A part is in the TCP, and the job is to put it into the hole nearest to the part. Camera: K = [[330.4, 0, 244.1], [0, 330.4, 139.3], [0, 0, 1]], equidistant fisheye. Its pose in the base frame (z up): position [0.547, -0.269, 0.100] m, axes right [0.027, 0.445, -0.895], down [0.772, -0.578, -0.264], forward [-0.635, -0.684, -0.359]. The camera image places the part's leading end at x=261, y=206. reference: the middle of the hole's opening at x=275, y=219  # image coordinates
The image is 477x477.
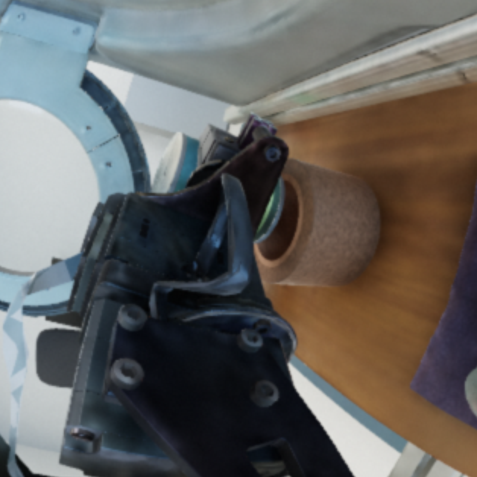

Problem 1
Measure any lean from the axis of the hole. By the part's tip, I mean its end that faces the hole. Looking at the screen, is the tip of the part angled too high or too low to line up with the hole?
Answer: Too low
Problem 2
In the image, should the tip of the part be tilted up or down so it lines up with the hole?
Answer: up
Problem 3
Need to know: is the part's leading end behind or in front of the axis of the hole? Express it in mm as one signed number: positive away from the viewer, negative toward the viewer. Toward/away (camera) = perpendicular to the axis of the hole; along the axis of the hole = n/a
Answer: 8
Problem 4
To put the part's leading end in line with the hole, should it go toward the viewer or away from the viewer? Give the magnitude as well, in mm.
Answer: 8 mm toward
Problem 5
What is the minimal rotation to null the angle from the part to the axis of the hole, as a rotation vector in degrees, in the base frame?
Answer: [6, 3, 0]
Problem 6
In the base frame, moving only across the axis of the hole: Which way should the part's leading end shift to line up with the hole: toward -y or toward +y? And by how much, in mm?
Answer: 4 mm +y
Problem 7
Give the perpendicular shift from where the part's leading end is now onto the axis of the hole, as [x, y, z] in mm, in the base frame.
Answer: [9.0, 3.6, 0.0]
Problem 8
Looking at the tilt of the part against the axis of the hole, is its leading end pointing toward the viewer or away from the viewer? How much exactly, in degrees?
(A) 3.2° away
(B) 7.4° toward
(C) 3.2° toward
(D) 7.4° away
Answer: A
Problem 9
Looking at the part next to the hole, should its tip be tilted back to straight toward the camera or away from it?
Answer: Its tip should be tilted back toward the camera.
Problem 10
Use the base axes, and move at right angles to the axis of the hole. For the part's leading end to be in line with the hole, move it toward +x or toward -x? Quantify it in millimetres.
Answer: 9 mm +x
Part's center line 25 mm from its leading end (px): x=221, y=193
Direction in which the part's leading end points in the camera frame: [0.85, 0.36, 0.39]
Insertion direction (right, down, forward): [0.90, 0.26, 0.36]
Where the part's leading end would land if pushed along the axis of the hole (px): x=270, y=208
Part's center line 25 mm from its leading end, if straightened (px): x=219, y=197
